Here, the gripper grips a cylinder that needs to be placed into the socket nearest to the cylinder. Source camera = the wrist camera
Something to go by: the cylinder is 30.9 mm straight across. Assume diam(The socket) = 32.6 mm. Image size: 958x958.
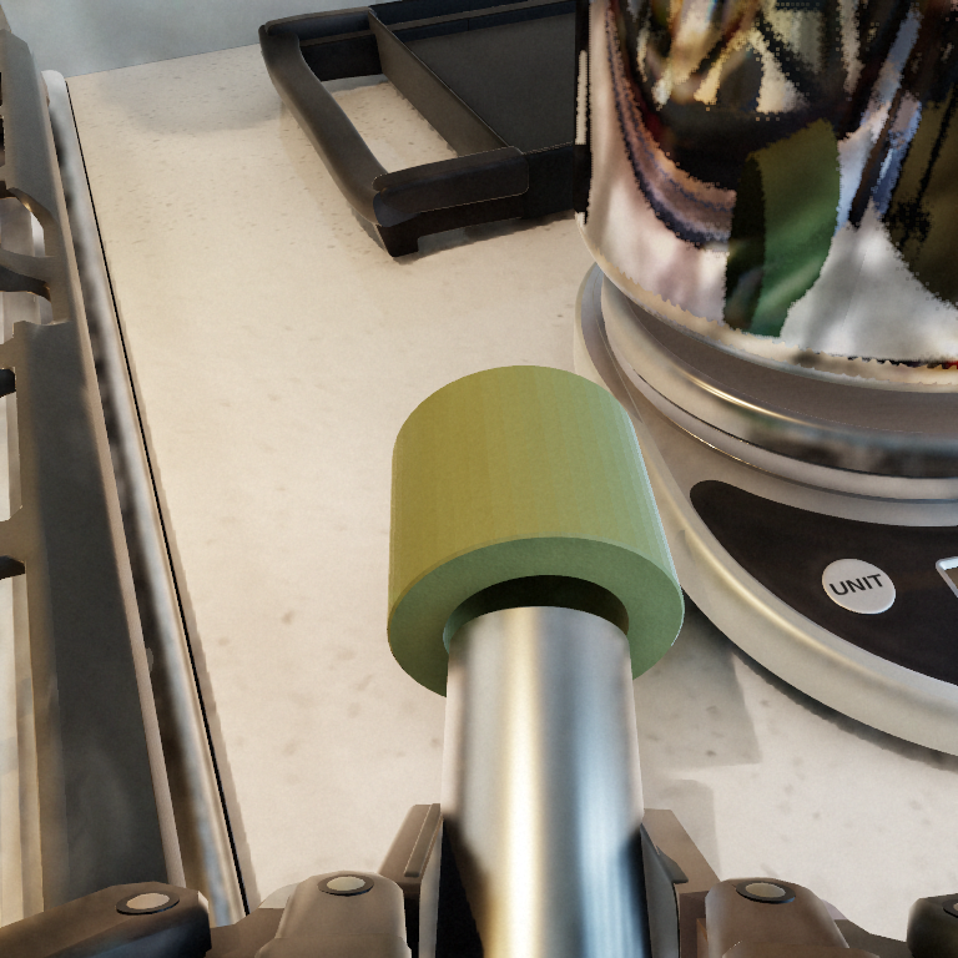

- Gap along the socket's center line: 2.9 mm
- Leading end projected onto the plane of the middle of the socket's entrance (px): [536, 634]
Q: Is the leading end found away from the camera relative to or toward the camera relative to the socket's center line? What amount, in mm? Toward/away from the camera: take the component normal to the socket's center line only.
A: 0.3 mm away
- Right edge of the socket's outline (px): [629, 623]
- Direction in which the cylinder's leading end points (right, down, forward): [0.03, -0.79, 0.61]
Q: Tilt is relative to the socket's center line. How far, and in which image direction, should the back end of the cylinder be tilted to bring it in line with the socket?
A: 6° to the right
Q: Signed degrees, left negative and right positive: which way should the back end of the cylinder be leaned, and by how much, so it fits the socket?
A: +6°
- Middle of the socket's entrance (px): [536, 633]
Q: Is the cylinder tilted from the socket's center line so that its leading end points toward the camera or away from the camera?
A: Toward
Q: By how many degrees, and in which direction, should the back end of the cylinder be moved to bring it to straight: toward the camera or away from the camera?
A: 8°, toward the camera
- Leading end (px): [538, 648]
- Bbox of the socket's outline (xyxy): [443, 574, 628, 684]
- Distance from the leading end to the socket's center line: 0.3 mm
